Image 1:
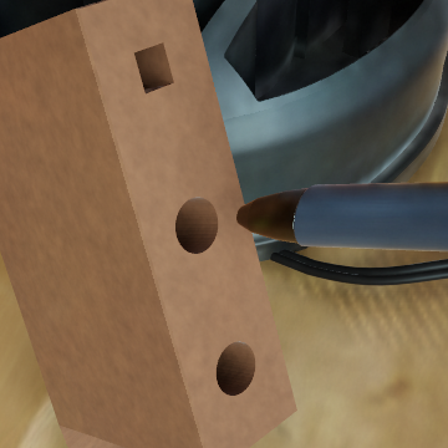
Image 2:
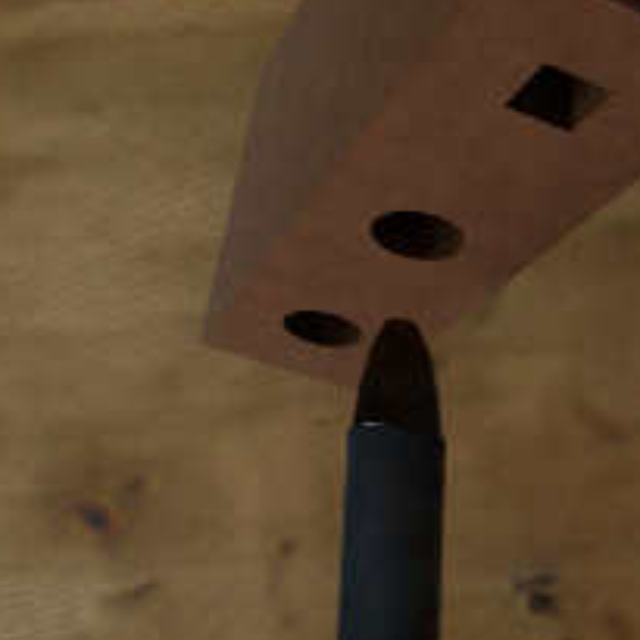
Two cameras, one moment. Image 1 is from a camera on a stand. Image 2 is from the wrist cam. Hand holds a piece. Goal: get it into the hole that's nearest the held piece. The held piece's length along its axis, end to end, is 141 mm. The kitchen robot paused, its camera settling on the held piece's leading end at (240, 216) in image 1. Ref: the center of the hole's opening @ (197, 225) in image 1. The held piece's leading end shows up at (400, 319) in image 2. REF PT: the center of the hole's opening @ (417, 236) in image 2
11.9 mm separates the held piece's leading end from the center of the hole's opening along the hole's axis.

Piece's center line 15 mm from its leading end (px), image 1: (326, 216)
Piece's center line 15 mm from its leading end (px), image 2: (395, 459)
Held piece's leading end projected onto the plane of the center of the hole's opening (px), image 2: (414, 224)
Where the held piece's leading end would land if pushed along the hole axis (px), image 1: (188, 217)
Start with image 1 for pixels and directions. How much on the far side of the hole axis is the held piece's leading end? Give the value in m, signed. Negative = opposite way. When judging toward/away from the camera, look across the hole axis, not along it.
-0.0020
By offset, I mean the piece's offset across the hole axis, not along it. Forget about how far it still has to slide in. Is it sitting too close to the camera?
Yes
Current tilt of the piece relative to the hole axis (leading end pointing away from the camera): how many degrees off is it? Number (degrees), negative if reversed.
-9
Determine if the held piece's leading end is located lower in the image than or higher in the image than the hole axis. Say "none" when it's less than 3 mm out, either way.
none
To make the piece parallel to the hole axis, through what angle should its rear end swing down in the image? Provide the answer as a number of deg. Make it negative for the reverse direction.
-2
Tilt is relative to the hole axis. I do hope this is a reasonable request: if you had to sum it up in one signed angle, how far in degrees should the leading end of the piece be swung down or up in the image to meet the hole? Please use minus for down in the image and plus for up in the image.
-2°
